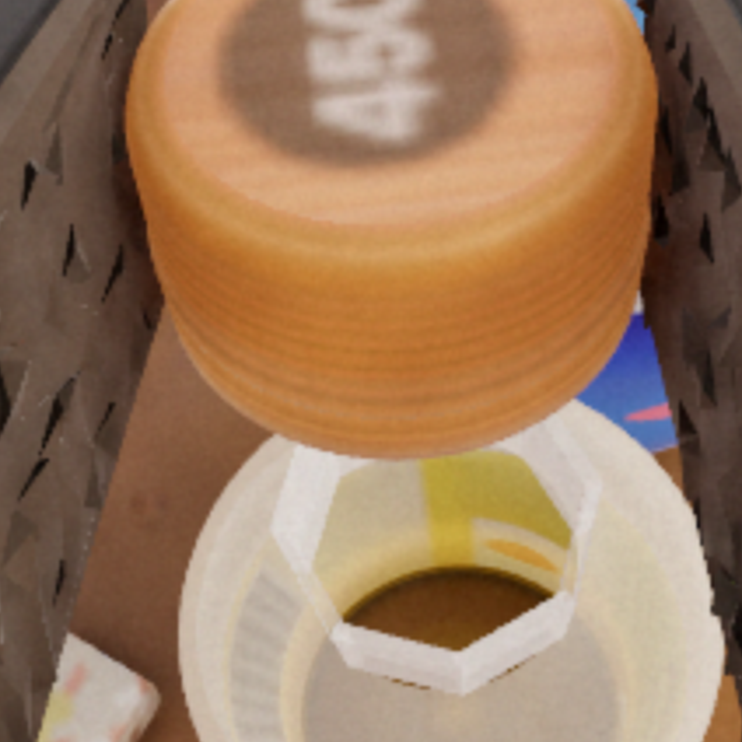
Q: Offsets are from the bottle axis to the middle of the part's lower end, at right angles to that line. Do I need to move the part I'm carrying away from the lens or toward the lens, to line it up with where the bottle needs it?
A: I need to move it toward the lens.
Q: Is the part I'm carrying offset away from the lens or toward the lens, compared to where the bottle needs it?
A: It's offset away from the lens.
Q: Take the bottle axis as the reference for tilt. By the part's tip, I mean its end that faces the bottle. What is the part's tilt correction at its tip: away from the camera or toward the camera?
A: The tip needs 11° away from the camera.
